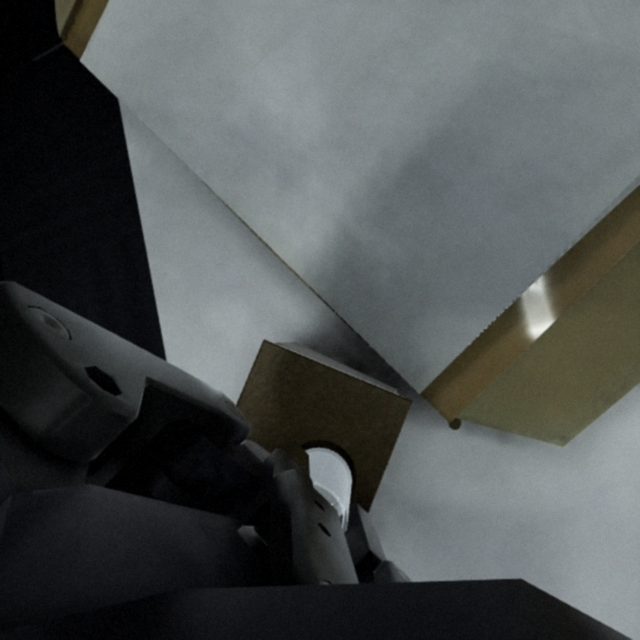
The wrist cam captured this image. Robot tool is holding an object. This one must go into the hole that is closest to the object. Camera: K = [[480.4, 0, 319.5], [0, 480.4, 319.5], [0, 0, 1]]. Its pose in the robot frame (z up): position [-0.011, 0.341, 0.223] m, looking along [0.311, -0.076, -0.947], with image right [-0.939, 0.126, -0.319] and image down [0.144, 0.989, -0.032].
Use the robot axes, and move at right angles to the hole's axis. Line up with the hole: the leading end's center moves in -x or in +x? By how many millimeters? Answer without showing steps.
+x, 0.1 mm

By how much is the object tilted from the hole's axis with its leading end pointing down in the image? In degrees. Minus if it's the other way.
-7

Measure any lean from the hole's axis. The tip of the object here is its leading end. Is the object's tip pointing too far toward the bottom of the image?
No

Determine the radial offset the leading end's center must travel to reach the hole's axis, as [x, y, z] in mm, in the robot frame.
[0.1, 0.3, 0.0]

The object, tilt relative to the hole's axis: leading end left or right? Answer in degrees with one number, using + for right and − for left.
+7

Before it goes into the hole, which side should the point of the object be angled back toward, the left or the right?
It should be angled back toward the left.

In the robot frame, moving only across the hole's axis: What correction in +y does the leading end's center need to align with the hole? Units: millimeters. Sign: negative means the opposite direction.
+0.3

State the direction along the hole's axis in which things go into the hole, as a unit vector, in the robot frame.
[0.32, 0.00, -0.95]

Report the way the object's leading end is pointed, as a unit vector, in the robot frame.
[0.19, -0.11, -0.98]

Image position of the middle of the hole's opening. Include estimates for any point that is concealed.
[319, 477]

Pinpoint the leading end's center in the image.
[320, 478]

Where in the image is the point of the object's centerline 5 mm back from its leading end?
[318, 483]

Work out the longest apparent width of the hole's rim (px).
75 px

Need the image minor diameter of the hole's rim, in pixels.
73 px

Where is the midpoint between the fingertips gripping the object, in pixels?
[307, 504]

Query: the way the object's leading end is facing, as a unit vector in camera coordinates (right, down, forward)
[0.12, -0.05, 0.99]

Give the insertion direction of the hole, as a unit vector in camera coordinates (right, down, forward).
[0.00, 0.08, 1.00]

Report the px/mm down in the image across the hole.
2.9

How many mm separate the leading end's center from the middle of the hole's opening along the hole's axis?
Can't tell exactly from nearly end-on: about 0 to 13 mm. A look from the side would help.

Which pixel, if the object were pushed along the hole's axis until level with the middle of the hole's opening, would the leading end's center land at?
[320, 476]
